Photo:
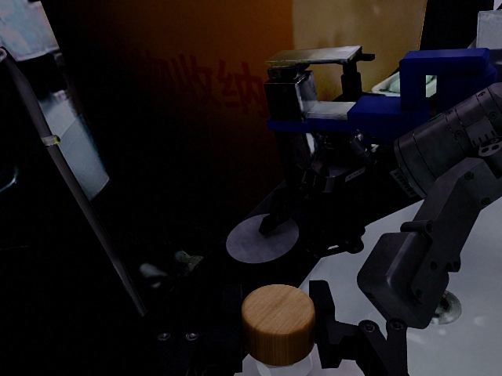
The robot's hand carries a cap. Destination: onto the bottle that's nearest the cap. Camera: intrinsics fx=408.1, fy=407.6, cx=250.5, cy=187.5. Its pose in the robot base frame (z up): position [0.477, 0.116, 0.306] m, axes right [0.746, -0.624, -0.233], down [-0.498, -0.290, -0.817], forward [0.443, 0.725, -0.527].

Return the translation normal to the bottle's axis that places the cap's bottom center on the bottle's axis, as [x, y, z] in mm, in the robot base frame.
[-0.1, 0.4, 0.0]
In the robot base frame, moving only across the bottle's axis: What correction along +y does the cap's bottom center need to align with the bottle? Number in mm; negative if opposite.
0.4
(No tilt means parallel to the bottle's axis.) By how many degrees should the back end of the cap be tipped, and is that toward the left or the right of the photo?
12°, toward the left.
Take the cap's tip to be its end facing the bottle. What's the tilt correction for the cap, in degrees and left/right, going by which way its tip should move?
12° right
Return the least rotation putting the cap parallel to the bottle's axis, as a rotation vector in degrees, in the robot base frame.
[0, -13, 0]
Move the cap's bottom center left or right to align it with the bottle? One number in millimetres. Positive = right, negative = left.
-0.3
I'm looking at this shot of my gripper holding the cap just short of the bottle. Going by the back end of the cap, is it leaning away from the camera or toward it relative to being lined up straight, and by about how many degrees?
Away from the camera, 6°
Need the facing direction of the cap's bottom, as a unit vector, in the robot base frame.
[-0.23, 0.00, -0.97]
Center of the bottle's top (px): (279, 342)
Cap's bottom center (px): (278, 337)
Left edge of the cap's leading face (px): (243, 343)
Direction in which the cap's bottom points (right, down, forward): [0.05, 0.91, 0.41]
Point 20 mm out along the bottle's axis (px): (269, 311)
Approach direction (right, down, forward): [0.23, 0.82, 0.53]
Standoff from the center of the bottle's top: 3.5 mm
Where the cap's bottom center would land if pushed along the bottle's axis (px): (280, 342)
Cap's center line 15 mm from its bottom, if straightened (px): (271, 314)
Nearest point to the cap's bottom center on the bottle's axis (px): (277, 337)
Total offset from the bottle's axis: 0.4 mm
